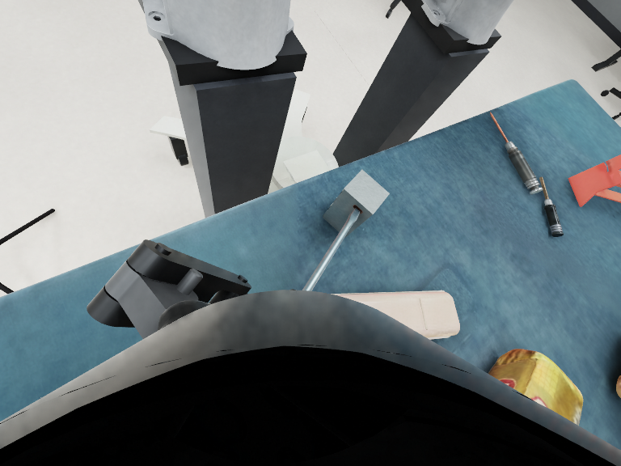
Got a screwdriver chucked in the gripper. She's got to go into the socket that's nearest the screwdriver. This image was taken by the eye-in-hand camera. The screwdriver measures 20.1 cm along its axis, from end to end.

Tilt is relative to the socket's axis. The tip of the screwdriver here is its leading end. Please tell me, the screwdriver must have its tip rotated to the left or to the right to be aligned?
To the right.
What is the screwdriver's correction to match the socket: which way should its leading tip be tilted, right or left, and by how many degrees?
Right, 6 degrees
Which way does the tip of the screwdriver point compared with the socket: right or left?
Left
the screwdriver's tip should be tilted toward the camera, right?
yes
